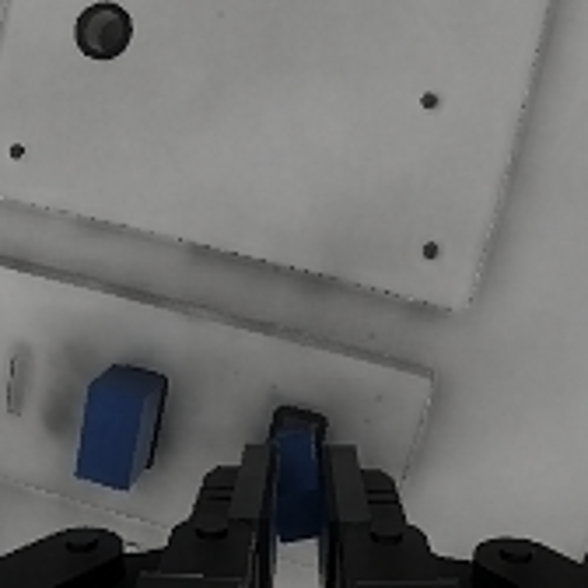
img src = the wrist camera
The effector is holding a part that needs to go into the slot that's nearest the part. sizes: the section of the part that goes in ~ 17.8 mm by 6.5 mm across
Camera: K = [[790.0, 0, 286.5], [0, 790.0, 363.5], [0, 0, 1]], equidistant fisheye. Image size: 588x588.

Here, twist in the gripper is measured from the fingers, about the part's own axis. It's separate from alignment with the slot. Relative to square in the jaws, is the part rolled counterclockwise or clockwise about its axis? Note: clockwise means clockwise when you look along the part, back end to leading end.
counterclockwise
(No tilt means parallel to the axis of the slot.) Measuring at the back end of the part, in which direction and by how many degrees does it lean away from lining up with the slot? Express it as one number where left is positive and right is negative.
-4°
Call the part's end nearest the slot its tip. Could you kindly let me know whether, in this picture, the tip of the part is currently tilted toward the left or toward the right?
The tip is tilted toward the left.
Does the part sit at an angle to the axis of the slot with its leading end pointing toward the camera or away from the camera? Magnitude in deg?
away, 1°
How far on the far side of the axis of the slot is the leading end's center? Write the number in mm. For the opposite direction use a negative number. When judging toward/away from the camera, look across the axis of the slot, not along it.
-1
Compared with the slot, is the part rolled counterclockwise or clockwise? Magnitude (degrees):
counterclockwise, 27°
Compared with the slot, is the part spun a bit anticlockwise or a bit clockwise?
anticlockwise
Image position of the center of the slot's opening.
(290, 459)
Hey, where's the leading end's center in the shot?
(300, 464)
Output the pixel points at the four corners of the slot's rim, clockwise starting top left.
(284, 414), (318, 423), (296, 502), (263, 494)
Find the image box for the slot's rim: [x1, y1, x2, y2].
[263, 414, 318, 502]
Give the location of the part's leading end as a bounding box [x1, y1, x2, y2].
[275, 422, 323, 504]
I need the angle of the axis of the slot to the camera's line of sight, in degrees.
22°
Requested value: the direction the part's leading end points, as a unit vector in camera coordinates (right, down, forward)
[0.02, -0.25, 0.97]
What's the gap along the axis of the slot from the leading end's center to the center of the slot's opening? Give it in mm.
3 mm
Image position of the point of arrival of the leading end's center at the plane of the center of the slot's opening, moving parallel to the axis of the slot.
(301, 459)
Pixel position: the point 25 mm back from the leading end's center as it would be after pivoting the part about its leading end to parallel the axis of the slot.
(288, 514)
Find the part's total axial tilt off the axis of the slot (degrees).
5°
